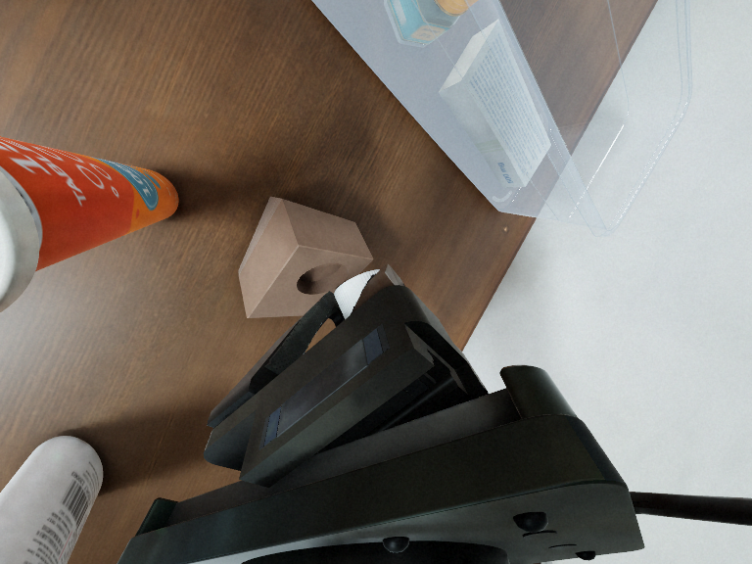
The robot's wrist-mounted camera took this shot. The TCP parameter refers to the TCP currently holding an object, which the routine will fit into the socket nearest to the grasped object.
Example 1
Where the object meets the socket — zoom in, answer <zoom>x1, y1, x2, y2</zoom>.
<zoom>270, 180, 470, 380</zoom>
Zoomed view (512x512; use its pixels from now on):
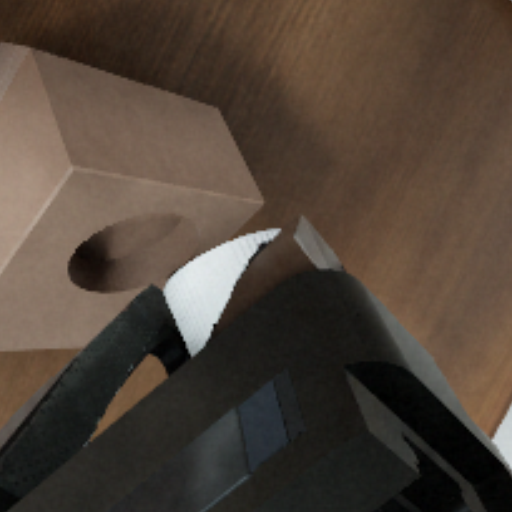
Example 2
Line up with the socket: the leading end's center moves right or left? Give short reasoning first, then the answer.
Leading end at (230, 265), socket at (136, 255)
Gap along the axis ≈ 15.0 mm
Pushed straight in, it lands at (205, 210)
Its miss has a component of 81.0 px right
Scale that way ≈ 4.48 px/mm
Offset = 81.0 / 4.48 = 18.1 mm
Final answer: left
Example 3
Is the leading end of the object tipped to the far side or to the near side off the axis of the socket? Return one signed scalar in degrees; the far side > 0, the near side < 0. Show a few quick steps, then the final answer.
Leading end at (230, 265)
10 mm back along its center line: (249, 307)
If it were straight, that would be at (248, 305)
The difference has a component of 3.1 px to the far side
At about 1.87 px/mm, that's 3.1 / 1.87 = 1.7 mm
Its rear end leans asin(1.7 / 10) = 10° that way, so its leading end points to the near side
Final answer: -10
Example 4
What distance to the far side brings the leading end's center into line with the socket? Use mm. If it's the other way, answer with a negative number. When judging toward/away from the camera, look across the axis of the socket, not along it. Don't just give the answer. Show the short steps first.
Leading end at (230, 265), socket at (136, 255)
Gap along the axis ≈ 15.0 mm
Pushed straight in, it lands at (205, 210)
Its miss has a component of 16.5 px to the near side
Scale that way ≈ 2.31 px/mm
Offset = 16.5 / 2.31 = 7.1 mm
Final answer: +7.1
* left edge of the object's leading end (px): (164, 294)
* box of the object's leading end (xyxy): [163, 229, 294, 299]
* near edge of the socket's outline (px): (118, 222)
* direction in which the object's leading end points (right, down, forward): [-0.42, -0.87, 0.27]
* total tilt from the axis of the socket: 10 degrees
